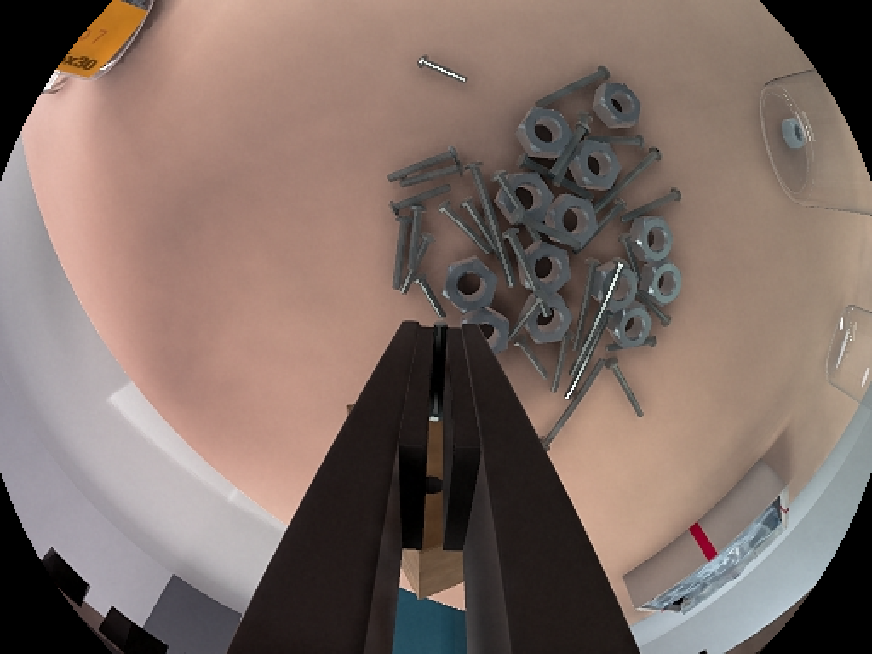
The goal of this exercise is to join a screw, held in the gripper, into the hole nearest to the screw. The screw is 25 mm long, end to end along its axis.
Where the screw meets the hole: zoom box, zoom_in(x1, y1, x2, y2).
zoom_in(290, 280, 550, 540)
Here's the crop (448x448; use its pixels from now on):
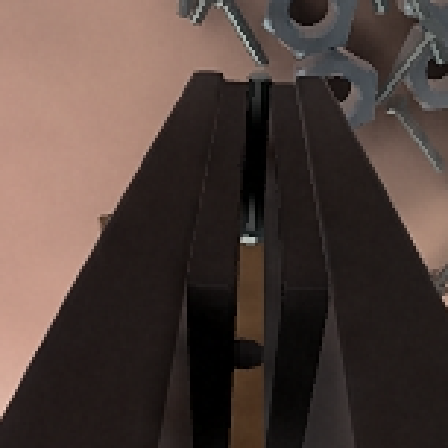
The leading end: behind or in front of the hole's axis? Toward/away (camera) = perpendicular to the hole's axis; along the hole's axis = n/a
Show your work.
Leading end at (251, 240), hole at (243, 353)
Gap along the axis ≈ 21.7 mm
Pushed straight in, it lands at (245, 344)
Its miss has a component of 8.8 px away from the viewer
Scale that way ≈ 4.25 px/mm
Offset = 8.8 / 4.25 = 2.1 mm
So: Behind
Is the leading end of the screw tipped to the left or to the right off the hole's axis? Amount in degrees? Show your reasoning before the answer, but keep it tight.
Leading end at (251, 240)
20 mm back along its center line: (257, 109)
If it were straight, that would be at (257, 110)
The difference has a component of 0.1 px to the right
At about 7.79 px/mm, that's 0.1 / 7.79 = 0.0 mm
Its back end leans asin(0.0 / 20) = 0° that way
So: 0°
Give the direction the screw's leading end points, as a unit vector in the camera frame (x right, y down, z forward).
[-0.04, 0.96, 0.29]
